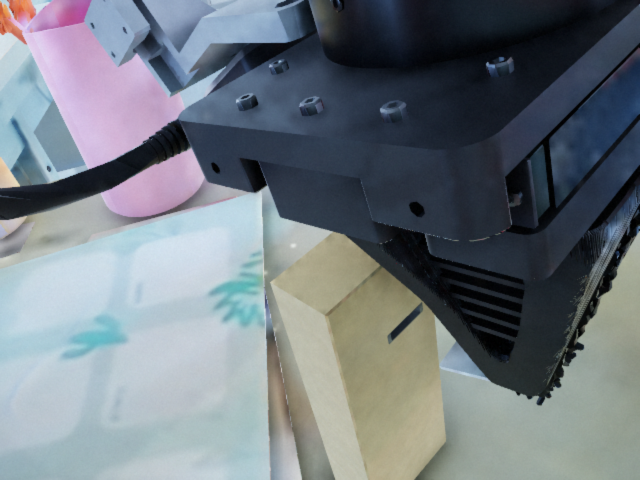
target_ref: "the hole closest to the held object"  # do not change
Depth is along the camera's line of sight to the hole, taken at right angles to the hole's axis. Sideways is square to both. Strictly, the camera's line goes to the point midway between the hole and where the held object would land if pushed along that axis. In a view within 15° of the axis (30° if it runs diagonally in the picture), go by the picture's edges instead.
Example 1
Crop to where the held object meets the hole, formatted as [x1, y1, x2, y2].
[370, 290, 480, 400]
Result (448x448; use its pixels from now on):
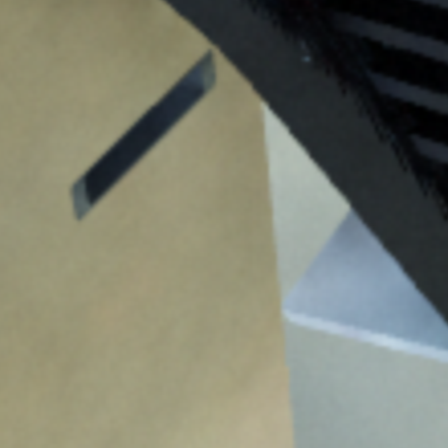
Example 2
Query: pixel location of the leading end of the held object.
[323, 255]
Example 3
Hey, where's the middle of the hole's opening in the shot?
[145, 134]
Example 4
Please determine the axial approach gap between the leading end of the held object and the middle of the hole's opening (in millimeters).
15.0 mm
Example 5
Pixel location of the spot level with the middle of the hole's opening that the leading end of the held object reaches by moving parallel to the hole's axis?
[166, 167]
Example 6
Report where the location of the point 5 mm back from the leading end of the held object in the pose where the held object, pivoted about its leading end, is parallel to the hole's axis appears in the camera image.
[379, 286]
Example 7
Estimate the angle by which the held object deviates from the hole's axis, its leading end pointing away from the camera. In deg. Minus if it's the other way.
15.2
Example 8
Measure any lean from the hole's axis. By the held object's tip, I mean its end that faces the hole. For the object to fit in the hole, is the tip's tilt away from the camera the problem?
Yes
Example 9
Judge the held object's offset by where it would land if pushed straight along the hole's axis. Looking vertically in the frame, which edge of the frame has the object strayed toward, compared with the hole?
The bottom edge
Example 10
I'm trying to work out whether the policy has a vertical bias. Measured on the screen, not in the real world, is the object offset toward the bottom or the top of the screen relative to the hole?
Bottom
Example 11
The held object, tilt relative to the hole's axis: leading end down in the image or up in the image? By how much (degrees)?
down, 13.0°
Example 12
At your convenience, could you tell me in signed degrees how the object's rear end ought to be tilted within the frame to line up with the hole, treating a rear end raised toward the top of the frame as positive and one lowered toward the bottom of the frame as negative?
-13.0°
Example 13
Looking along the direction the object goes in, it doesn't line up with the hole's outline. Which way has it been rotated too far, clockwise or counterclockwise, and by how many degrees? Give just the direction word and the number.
counterclockwise 5.3
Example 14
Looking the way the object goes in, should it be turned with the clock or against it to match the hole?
With it
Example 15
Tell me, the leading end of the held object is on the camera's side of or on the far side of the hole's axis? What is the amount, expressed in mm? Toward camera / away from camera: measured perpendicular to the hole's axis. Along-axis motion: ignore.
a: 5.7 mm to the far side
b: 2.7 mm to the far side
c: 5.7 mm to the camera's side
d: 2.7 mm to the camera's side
a
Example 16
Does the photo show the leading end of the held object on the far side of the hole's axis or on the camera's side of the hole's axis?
far side
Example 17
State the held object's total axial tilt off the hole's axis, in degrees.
19.9°
